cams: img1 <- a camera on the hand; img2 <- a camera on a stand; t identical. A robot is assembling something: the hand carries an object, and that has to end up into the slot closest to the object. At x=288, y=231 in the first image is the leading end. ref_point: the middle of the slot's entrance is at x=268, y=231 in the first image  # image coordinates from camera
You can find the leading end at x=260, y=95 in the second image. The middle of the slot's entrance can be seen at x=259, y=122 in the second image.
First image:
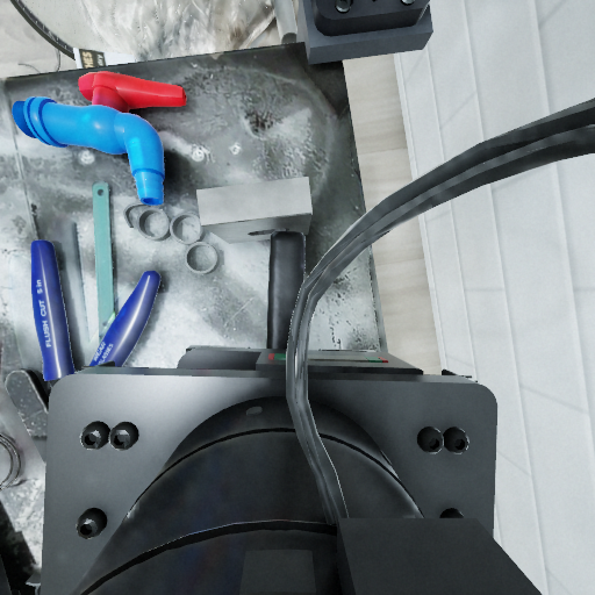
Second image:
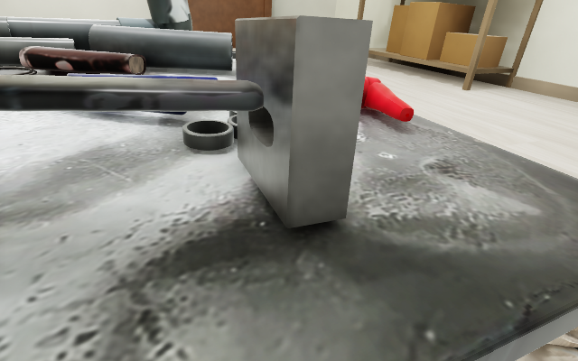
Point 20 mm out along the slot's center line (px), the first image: x=272, y=264
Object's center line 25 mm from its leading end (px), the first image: x=286, y=275
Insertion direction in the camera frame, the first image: [-0.12, -0.99, -0.04]
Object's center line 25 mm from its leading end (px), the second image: x=157, y=93
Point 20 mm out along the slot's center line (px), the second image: x=192, y=126
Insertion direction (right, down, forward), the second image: [0.93, -0.11, 0.35]
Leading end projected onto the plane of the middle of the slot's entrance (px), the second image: x=273, y=94
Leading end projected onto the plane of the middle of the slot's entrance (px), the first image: x=287, y=225
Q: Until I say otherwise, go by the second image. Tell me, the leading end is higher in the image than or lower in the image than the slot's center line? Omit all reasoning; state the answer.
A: Higher
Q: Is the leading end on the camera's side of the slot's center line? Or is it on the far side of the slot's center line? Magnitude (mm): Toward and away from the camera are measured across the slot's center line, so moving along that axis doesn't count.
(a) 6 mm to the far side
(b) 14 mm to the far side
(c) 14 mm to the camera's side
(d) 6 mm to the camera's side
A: c
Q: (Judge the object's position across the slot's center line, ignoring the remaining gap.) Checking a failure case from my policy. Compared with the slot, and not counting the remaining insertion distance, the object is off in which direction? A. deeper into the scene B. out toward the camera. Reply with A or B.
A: B
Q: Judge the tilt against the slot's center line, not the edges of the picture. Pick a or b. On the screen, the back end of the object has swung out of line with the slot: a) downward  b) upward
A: b
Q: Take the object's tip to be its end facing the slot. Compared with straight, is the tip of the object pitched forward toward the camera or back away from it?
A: The tip is pitched forward toward the camera.
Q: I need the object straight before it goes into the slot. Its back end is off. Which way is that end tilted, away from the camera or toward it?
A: Away from the camera.
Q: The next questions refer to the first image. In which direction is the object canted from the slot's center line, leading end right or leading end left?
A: Right
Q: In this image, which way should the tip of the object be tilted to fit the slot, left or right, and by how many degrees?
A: Left, 9 degrees
